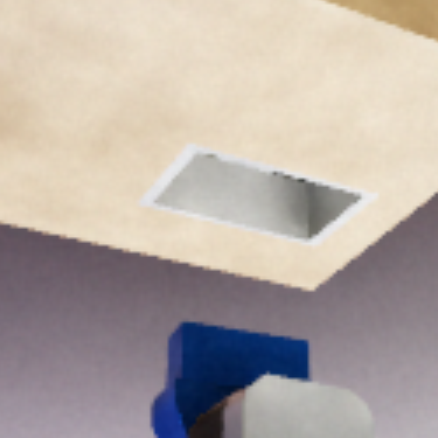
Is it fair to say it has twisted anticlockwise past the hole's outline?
Yes

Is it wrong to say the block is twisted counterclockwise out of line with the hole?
No

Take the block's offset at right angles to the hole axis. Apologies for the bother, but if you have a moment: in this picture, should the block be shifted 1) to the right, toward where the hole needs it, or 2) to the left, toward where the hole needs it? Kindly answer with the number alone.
1
